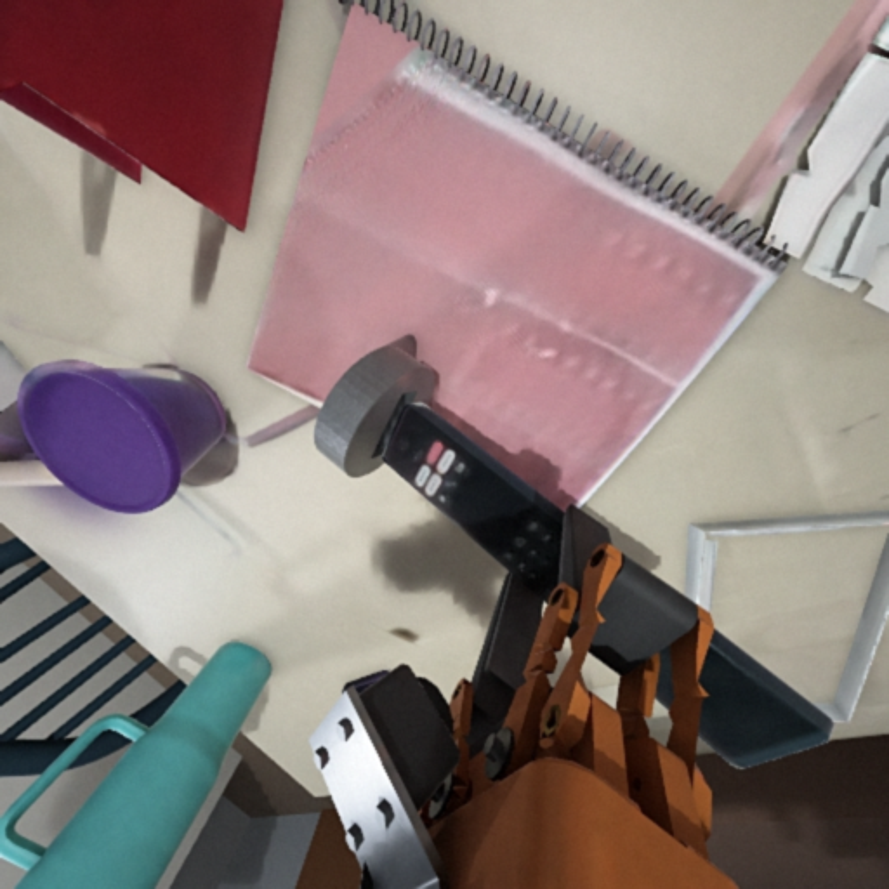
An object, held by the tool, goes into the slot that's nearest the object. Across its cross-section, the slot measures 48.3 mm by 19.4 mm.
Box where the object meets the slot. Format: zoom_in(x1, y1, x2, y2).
zoom_in(320, 370, 610, 660)
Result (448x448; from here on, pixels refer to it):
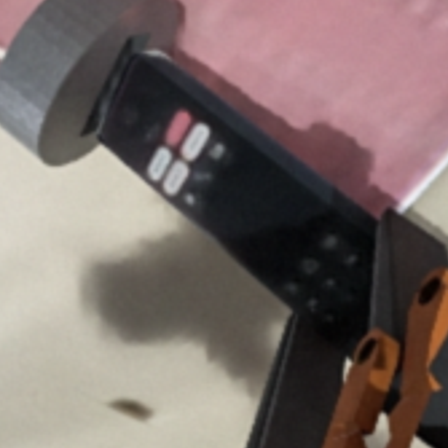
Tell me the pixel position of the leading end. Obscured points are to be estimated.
(122, 91)
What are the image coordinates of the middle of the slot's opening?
(114, 85)
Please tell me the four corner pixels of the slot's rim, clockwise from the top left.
(127, 36), (153, 30), (104, 126), (77, 139)
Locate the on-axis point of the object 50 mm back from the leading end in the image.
(220, 172)
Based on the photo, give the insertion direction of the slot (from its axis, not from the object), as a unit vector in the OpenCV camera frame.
[-0.78, -0.58, 0.21]
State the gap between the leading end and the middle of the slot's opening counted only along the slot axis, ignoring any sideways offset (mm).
3.9 mm
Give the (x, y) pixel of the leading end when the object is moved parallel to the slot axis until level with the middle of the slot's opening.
(114, 85)
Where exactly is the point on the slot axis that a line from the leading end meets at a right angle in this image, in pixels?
(122, 91)
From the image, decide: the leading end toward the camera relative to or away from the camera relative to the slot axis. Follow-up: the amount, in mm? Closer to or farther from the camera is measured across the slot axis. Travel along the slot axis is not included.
Hard to tell from this view: probably between 9.0 mm toward and 4.0 mm away. A closer look or another angle would help.
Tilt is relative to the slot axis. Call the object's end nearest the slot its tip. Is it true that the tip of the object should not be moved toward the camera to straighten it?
No
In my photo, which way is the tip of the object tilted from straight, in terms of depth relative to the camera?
Away from the camera
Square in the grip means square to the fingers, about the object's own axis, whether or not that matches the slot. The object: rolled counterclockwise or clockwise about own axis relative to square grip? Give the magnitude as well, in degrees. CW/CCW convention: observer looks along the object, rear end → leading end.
counterclockwise, 6°
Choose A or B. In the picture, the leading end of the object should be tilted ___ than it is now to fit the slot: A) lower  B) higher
A
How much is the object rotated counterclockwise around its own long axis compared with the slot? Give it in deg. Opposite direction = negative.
7
